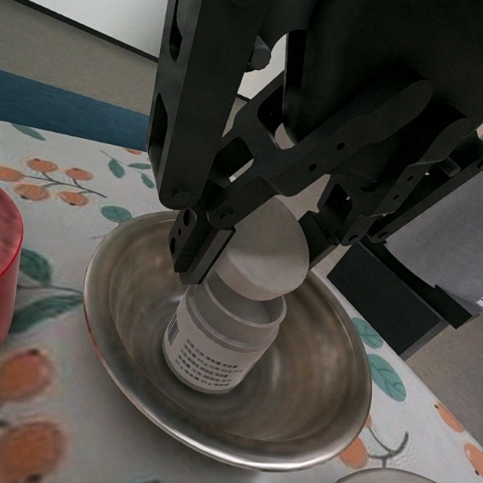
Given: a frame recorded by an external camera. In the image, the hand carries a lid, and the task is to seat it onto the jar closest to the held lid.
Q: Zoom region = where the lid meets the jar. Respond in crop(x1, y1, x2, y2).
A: crop(100, 180, 320, 400)
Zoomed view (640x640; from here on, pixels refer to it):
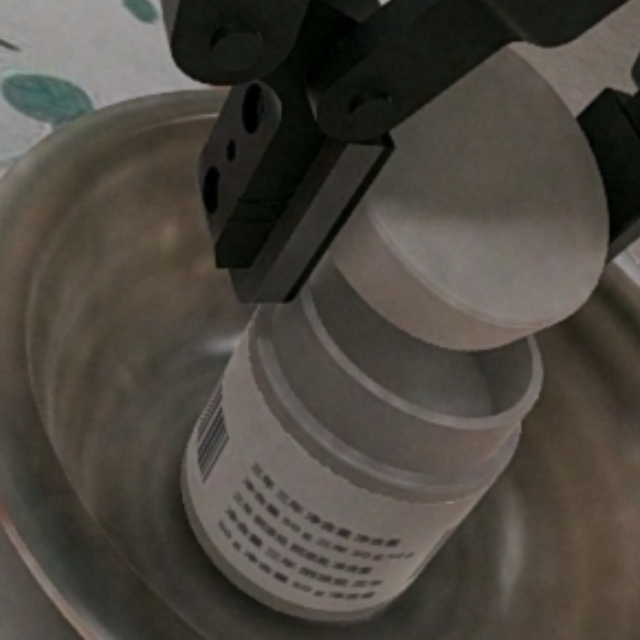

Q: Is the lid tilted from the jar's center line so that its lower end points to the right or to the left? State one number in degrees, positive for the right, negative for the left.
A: -18

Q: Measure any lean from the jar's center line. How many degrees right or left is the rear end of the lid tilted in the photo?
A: 18° right.

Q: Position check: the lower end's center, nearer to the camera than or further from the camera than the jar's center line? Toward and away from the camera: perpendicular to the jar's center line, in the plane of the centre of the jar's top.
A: Further

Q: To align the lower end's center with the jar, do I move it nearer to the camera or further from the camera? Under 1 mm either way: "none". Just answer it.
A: Nearer

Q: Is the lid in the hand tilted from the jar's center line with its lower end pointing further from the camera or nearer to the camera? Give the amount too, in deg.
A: Further, 18 degrees
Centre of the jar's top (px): (425, 315)
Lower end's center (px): (440, 194)
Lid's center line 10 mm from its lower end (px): (480, 168)
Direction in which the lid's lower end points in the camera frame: [-0.57, 0.41, 0.71]
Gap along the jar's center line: 14.9 mm
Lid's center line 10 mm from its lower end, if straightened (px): (470, 145)
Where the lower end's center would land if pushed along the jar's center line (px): (399, 261)
